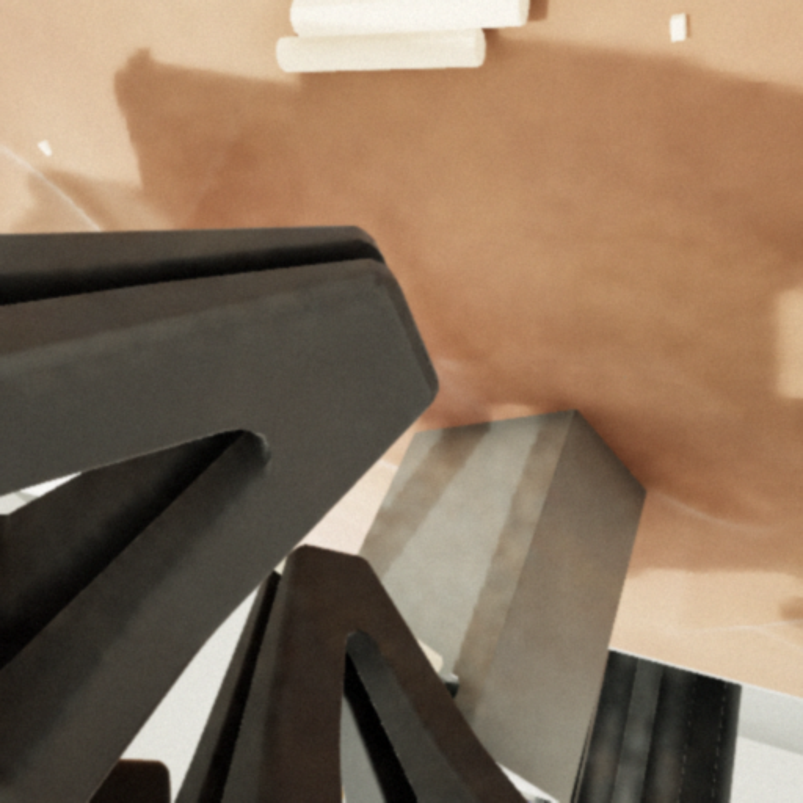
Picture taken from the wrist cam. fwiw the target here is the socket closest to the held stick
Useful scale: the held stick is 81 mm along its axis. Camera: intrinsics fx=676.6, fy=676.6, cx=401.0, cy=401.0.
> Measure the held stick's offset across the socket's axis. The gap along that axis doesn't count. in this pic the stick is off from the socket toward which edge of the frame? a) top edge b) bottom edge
a

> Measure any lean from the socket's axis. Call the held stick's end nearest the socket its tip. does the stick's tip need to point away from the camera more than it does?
yes

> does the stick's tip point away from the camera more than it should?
no
